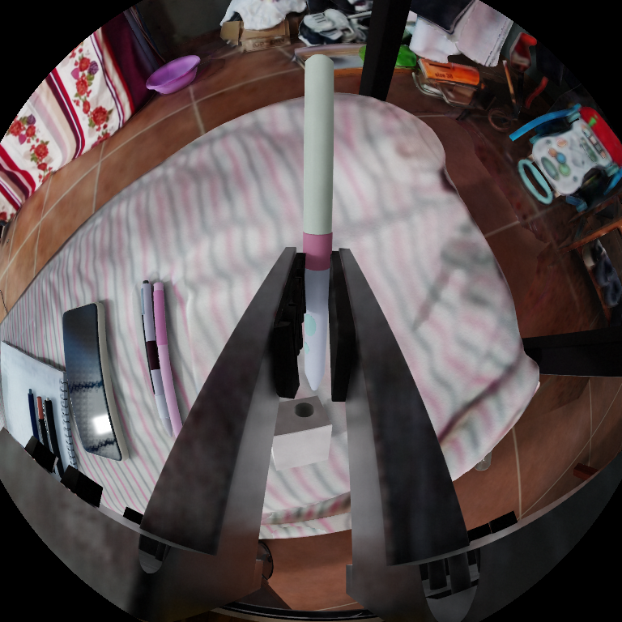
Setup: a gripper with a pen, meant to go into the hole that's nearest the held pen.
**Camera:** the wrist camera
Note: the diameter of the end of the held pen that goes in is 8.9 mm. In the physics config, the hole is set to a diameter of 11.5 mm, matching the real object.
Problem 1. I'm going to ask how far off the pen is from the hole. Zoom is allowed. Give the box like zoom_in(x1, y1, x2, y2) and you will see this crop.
zoom_in(270, 330, 390, 450)
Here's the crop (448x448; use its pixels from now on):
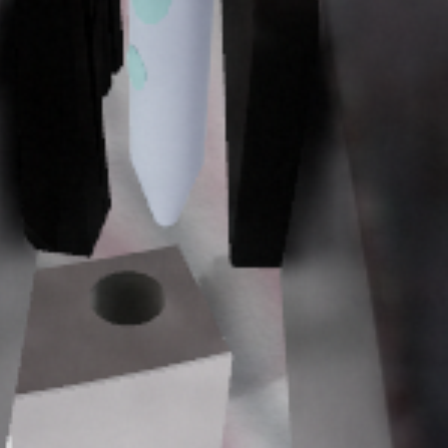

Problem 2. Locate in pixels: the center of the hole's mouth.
(127,297)

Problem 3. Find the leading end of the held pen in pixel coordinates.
(166,217)

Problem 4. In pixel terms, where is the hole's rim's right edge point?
(166,298)

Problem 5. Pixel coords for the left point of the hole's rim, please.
(89,296)

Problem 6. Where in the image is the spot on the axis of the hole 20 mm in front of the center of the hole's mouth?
(128,197)

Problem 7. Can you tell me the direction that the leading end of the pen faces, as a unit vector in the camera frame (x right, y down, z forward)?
[-0.01, 0.85, 0.53]

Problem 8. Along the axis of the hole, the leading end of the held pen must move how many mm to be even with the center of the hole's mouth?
21.9 mm

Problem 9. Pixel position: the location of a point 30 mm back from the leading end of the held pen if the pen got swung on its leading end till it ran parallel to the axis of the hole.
(173,16)

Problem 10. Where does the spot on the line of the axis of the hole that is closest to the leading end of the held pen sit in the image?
(128,187)

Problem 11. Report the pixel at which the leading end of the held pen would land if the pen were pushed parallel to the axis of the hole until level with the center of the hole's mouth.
(162,328)

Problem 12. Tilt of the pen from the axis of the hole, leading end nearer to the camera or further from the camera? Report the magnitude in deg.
further, 9 deg

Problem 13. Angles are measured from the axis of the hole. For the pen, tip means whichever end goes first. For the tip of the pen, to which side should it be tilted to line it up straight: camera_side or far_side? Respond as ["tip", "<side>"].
["tip", "camera_side"]

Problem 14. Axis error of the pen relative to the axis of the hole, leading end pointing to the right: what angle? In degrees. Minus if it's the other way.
1

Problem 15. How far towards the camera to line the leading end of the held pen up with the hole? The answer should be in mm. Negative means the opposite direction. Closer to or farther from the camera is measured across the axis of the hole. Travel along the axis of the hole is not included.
-6.1

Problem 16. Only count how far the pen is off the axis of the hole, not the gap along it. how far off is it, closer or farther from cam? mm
closer, 6.1 mm
